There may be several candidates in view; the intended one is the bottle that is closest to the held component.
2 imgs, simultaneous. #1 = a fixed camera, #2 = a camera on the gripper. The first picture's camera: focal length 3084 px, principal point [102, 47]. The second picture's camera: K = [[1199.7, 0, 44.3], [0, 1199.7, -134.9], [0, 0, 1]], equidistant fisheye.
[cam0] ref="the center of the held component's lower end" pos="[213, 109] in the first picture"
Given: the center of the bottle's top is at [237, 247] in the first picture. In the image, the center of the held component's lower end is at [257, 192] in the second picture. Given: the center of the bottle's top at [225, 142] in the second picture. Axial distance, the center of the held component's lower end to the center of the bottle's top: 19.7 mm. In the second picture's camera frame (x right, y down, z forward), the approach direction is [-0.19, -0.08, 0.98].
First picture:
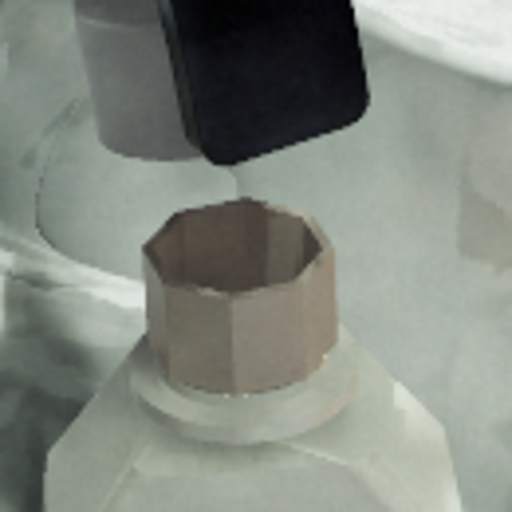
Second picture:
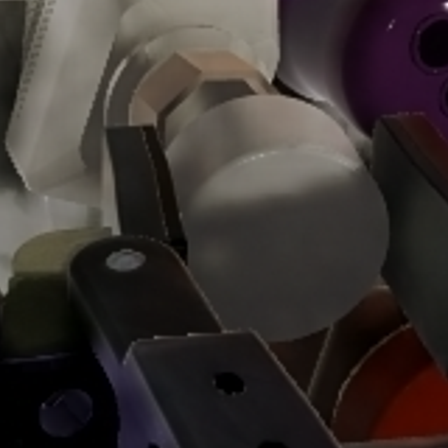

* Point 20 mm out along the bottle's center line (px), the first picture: [229, 112]
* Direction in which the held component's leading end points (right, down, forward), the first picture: [0.20, 0.92, 0.35]
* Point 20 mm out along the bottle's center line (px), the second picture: [271, 183]
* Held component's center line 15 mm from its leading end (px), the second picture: [277, 239]
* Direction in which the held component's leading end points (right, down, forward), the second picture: [-0.02, -0.16, 0.99]
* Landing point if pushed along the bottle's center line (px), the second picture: [213, 151]
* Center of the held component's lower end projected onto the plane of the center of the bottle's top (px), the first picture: [222, 242]
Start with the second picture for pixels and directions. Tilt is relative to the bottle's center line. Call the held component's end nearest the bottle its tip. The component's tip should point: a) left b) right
a
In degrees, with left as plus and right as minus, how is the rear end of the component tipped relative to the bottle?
+10°
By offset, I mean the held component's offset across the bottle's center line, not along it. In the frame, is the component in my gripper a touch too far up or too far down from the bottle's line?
down
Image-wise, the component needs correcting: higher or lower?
Higher
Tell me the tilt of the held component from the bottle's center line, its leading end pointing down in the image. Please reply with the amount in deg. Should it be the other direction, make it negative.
-5
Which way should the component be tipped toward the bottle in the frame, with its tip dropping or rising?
dropping
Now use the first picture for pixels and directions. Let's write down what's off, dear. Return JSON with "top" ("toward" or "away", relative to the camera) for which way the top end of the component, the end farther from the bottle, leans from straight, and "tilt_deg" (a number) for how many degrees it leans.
{"top": "away", "tilt_deg": 8}
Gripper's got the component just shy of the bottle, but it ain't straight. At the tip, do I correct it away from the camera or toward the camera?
Away
